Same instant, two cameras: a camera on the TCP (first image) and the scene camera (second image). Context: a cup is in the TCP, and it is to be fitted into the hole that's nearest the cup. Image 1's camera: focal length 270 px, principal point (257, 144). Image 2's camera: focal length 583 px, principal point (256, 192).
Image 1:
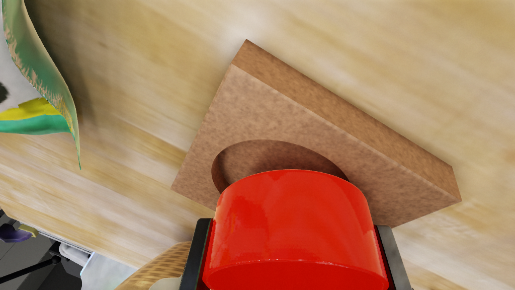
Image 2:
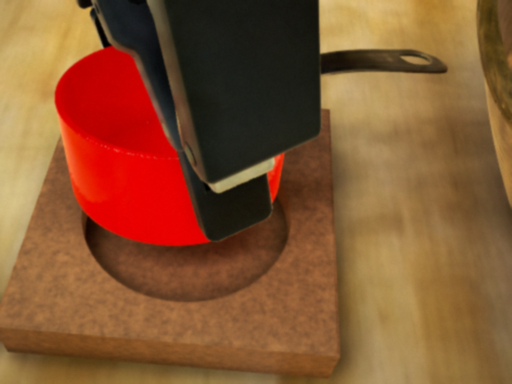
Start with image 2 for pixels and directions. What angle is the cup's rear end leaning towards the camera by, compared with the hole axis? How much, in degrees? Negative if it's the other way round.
-12
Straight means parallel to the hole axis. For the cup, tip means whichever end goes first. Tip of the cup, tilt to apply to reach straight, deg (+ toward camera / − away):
-12°
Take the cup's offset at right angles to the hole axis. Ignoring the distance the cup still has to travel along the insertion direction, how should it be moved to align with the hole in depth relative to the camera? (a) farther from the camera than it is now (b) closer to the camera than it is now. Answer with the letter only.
b
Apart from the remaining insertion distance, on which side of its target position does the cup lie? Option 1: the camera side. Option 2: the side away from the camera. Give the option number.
2
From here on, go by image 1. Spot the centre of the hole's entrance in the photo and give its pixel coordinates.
(278, 191)
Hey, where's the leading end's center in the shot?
(290, 208)
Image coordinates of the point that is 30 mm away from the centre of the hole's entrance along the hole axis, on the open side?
(264, 246)
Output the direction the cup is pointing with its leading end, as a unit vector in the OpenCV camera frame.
[0.05, -0.77, 0.64]
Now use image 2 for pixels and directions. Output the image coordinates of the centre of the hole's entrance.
(188, 208)
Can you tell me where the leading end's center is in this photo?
(177, 176)
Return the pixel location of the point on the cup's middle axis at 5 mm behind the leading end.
(177, 165)
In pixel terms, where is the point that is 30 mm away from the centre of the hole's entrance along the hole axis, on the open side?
(189, 152)
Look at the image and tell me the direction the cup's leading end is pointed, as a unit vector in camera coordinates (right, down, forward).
[-0.08, 0.76, 0.64]
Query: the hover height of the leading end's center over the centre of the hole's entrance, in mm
9.4 mm
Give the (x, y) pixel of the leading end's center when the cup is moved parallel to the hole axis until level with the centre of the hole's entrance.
(178, 193)
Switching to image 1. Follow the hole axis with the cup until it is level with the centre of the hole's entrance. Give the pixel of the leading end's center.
(293, 192)
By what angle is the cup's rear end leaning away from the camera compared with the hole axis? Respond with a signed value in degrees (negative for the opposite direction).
3
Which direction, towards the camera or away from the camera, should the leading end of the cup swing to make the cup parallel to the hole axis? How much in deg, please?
Away, 3°
